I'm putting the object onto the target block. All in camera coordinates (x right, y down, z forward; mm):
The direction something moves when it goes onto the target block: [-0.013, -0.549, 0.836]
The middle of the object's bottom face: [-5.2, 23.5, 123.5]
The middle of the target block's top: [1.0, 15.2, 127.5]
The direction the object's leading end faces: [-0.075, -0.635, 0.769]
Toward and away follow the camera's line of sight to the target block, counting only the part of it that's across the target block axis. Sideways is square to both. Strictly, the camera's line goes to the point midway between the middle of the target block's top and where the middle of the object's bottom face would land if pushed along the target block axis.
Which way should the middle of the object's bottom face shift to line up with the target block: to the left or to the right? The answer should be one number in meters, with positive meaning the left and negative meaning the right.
-0.006
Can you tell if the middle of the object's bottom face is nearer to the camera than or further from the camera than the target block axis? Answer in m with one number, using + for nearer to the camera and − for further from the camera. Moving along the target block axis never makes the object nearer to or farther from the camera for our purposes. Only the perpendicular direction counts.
-0.005
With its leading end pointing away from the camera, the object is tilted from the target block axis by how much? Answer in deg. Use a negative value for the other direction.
-6
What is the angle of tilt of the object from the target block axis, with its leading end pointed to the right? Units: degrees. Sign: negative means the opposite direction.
-4
